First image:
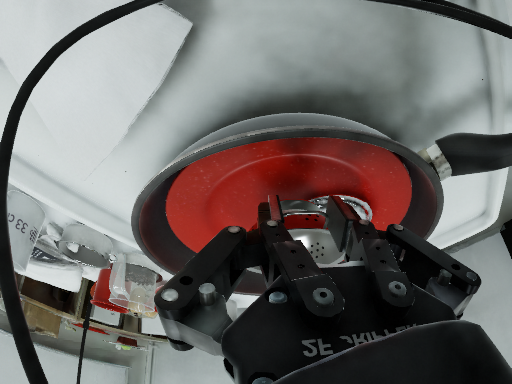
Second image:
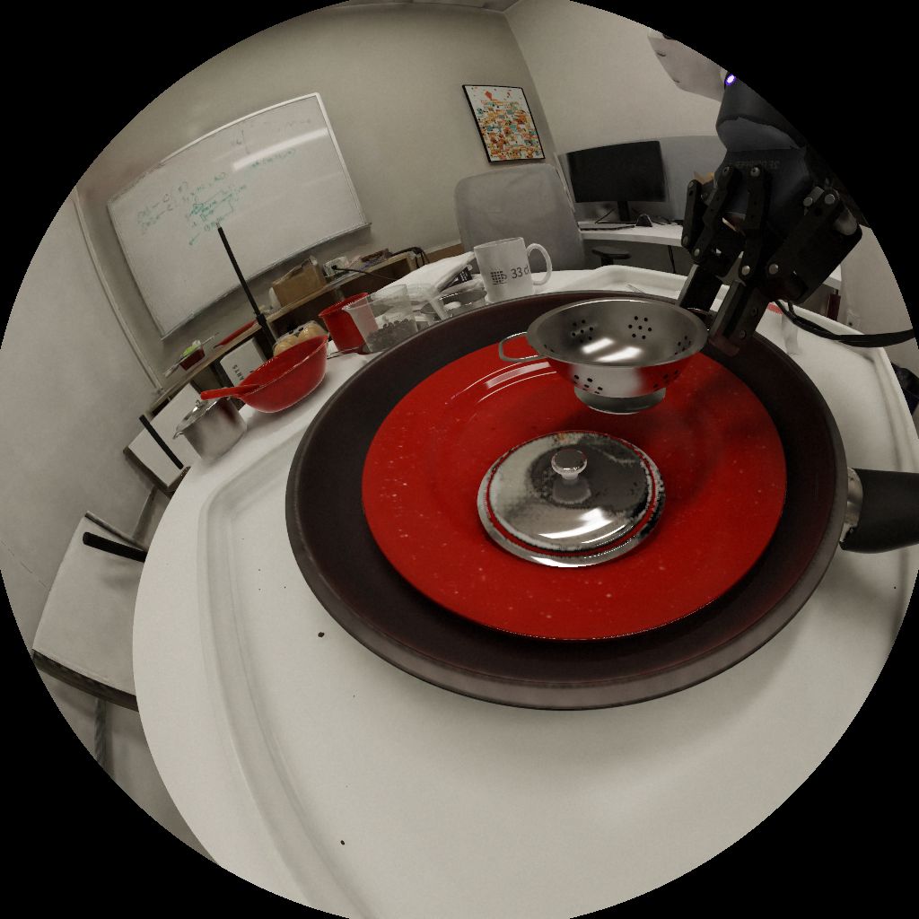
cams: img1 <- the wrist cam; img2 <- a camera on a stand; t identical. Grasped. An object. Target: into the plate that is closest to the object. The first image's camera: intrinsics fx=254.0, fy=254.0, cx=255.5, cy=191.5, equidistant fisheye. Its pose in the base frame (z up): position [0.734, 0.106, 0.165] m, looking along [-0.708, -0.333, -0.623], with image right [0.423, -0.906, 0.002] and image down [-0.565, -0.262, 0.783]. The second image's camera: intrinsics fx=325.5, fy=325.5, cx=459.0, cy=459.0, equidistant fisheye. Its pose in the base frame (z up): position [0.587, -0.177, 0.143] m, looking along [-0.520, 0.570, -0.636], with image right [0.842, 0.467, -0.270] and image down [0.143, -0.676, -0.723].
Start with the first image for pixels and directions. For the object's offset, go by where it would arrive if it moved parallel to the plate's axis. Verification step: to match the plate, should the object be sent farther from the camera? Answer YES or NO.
YES
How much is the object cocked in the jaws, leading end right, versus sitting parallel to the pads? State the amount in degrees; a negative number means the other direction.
0
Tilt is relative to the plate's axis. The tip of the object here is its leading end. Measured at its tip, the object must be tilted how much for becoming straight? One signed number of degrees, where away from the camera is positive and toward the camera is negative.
+2°
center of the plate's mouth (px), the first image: (291, 227)
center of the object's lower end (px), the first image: (289, 216)
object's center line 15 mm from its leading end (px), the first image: (291, 230)
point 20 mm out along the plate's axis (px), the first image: (293, 244)
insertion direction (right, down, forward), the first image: [0.00, -0.78, 0.62]
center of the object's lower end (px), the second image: (619, 386)
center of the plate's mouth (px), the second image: (571, 409)
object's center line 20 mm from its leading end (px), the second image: (618, 356)
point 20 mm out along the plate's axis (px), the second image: (568, 380)
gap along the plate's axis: 0.0067 m
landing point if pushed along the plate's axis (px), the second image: (619, 396)
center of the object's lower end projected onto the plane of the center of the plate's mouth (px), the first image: (289, 210)
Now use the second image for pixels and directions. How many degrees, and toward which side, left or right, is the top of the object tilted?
2 degrees, left
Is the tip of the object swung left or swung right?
It's swung right.
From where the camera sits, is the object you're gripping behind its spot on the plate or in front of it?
Behind
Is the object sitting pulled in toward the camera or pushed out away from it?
Pushed out away from the camera, 14.2 mm.
